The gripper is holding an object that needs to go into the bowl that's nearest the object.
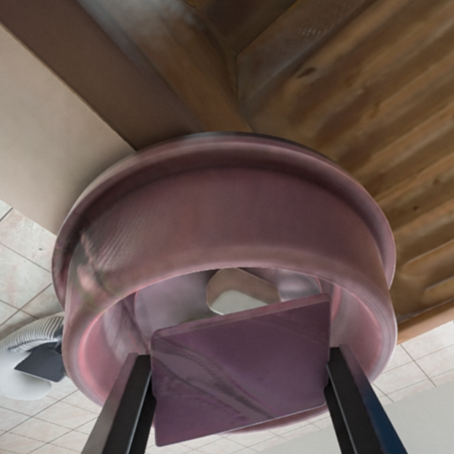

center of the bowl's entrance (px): [233, 372]
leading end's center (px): [235, 370]
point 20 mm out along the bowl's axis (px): [237, 413]
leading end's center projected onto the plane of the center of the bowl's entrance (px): [233, 349]
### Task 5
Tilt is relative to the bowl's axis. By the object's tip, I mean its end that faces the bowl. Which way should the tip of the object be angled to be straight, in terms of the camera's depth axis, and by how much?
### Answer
Toward the camera, 11°
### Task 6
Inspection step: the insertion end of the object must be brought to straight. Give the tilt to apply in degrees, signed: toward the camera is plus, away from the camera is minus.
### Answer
11°
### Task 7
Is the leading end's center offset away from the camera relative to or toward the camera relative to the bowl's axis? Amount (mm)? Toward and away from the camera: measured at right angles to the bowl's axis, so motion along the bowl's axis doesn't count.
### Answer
toward, 20.3 mm
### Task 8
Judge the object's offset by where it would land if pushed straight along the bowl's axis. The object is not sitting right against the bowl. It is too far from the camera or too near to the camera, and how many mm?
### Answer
Too near to the camera, by 20.3 mm.
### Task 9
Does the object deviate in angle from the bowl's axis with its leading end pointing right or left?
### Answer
right
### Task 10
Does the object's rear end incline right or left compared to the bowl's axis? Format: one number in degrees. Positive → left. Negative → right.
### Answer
3
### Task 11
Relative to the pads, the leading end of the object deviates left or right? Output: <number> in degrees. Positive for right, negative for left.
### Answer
-1
